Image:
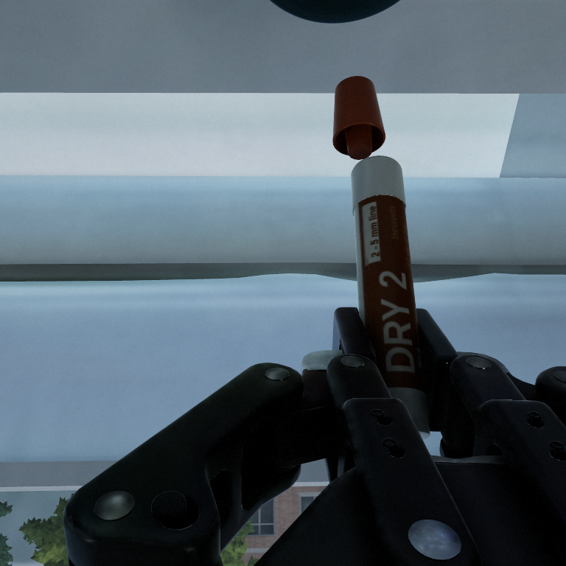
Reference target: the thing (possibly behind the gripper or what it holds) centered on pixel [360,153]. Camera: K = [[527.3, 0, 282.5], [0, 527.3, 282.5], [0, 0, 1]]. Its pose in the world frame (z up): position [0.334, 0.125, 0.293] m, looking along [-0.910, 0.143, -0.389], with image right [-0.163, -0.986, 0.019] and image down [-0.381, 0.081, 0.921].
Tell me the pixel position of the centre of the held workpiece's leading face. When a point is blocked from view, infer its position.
(376, 171)

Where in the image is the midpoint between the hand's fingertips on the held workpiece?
(377, 336)

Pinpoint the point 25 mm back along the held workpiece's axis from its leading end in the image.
(381, 231)

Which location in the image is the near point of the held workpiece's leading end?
(374, 154)

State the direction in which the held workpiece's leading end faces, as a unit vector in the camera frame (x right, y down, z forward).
[0.02, -0.88, 0.48]

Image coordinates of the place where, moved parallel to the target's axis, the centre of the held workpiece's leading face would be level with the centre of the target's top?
(374, 154)

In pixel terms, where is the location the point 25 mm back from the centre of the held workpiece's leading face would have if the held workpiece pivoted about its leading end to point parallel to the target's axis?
(382, 235)

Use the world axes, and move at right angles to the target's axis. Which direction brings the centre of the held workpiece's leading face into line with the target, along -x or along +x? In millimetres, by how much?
1.5 mm +x

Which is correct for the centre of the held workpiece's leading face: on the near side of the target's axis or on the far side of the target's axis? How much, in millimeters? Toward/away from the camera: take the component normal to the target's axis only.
1.7 mm to the far side

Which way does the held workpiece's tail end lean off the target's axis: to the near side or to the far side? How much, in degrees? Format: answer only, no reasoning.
6° to the near side

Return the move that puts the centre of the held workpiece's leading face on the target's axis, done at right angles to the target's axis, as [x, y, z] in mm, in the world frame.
[1.5, 4.9, 0.0]

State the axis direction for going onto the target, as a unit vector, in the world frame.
[0.00, 0.00, -1.00]

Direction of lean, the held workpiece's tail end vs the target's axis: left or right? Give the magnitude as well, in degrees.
1° left

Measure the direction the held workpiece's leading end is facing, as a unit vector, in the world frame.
[-0.10, -0.02, -0.99]

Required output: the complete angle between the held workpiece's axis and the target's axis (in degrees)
6
